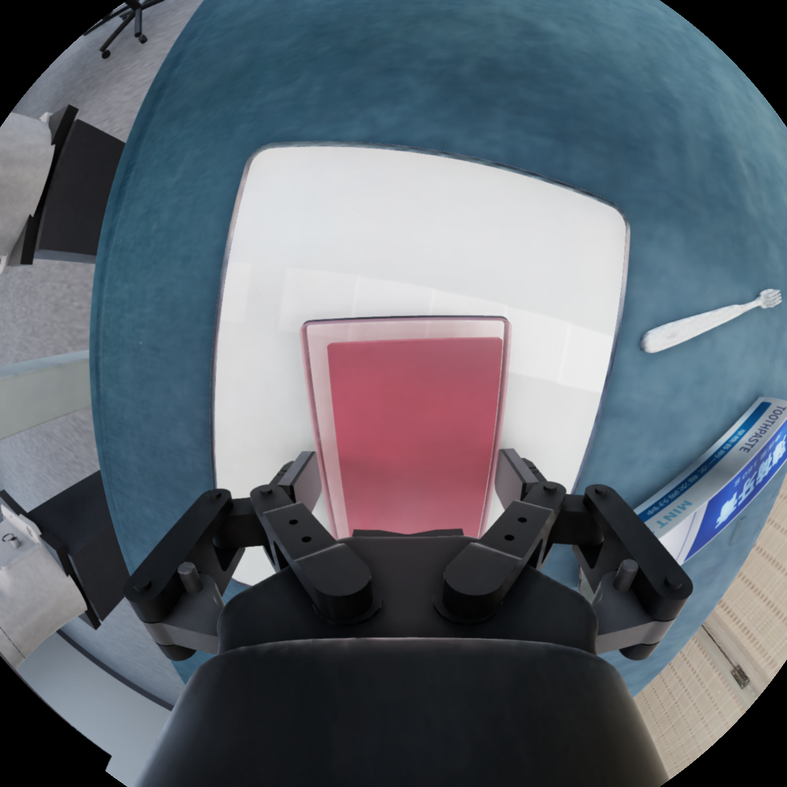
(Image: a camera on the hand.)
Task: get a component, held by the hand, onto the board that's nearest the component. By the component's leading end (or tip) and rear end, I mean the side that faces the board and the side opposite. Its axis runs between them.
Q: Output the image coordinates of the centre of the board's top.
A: (403, 427)
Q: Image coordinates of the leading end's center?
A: (408, 463)
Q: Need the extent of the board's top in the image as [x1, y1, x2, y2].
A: [223, 140, 631, 625]
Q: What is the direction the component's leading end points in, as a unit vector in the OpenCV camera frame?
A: [0.03, -0.36, 0.93]
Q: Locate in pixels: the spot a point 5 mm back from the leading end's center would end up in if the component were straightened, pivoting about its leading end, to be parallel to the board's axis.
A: (408, 467)
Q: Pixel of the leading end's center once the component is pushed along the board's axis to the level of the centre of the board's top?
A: (408, 450)
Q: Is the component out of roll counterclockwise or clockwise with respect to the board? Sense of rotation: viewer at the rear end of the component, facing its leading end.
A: Counterclockwise
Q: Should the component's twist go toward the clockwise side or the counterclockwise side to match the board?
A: clockwise
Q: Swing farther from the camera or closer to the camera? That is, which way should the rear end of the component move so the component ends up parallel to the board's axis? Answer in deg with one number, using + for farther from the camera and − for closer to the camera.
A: -9
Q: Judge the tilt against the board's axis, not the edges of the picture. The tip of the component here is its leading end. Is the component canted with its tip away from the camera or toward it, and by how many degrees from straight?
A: Tip toward the camera, 9°
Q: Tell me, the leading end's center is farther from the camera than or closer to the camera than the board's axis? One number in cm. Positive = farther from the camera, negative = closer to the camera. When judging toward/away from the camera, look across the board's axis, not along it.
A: 1.25
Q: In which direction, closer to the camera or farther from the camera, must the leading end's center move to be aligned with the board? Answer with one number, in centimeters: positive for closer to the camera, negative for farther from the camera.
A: 1.25
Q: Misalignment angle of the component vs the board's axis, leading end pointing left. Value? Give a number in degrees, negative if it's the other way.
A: 1
